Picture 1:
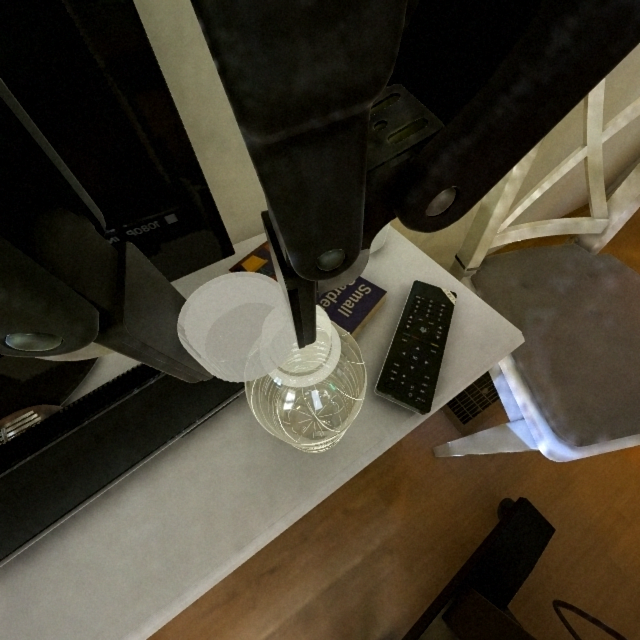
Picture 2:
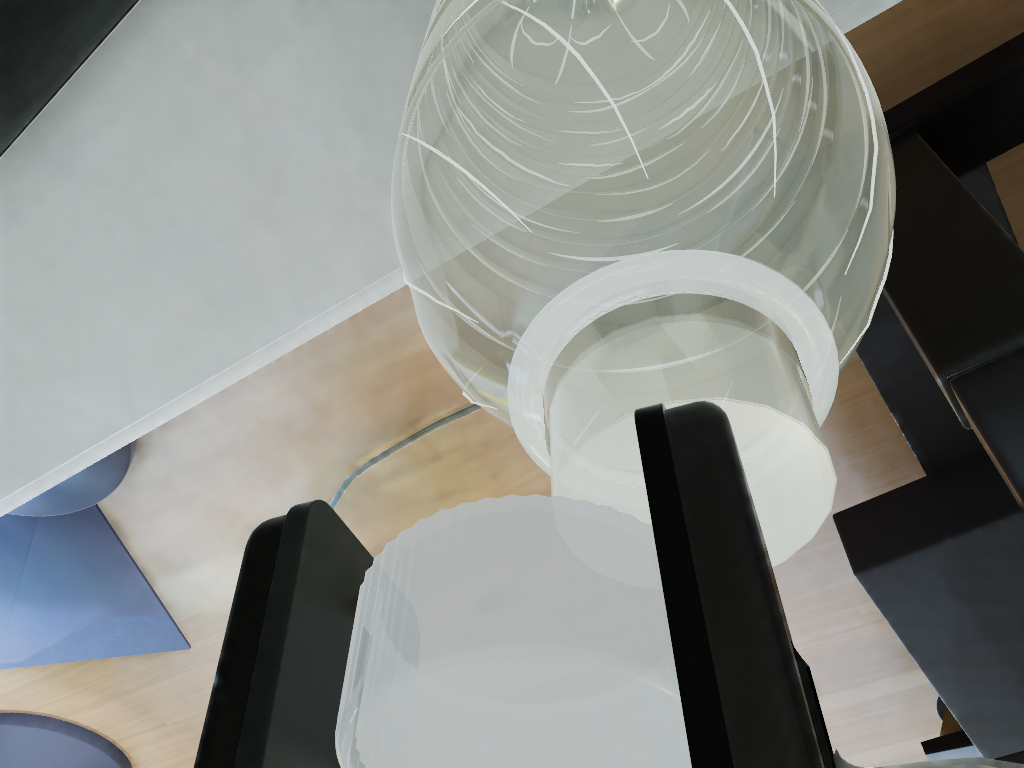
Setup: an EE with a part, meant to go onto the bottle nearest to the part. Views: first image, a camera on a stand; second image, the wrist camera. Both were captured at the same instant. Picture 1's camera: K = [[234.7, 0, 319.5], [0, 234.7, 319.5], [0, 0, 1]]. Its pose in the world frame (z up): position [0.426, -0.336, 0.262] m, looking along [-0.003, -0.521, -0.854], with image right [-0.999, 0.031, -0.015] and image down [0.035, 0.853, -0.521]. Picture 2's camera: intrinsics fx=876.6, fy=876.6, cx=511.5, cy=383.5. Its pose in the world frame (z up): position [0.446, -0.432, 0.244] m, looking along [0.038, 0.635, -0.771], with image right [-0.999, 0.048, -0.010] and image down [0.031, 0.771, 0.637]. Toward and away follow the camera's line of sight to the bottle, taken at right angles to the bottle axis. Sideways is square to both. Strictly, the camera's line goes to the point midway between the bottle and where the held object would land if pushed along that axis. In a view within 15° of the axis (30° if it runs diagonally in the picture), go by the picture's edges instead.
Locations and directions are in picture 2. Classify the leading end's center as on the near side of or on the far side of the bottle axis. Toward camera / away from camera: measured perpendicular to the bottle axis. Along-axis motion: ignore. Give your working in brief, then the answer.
Picture 2: leading end at (531, 617), bottle at (692, 504)
Picture 1: leading end at (248, 335), bottle at (296, 328)
Let g be the gap along the axis, d the offset away from picture 2's camera, and s the offset to the right in picture 2
s ≈ -14.4 mm
In picture 2 it looks 7.0 mm out along the axis: 0.75 g + 0.66 d + 0.08 s = 7.0
In picture 1 it looks 0.7 mm out along the axis: 0.5 g - 0.86 d - 0.09 s = 0.7
Solving: g = 6.8 mm, d = 4.6 mm
=> Far side
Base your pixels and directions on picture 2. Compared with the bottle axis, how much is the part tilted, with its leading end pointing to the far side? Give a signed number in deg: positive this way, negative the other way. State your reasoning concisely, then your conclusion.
If it were straight, the part would be seen about 54° from end-on
It's seen about 52° from end-on
Its rear end leans 54 - 52 = 2° to the near side, so its leading end points to the far side
=> 2
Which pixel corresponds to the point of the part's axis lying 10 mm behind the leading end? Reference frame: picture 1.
(237, 317)
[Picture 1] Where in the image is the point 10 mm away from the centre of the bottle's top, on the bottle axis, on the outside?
(293, 312)
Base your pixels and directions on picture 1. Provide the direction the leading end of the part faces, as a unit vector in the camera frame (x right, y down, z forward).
[0.03, 0.55, 0.83]
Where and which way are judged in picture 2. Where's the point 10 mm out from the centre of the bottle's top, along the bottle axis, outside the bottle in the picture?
(711, 602)
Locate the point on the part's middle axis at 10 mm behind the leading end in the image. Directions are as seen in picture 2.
(531, 725)
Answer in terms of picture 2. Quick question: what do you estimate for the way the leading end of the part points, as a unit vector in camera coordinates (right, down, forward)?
[0.02, -0.61, 0.80]
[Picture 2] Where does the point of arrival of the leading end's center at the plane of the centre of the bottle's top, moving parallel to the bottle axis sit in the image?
(531, 553)
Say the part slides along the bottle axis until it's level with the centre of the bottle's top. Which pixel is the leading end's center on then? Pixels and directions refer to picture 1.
(253, 345)
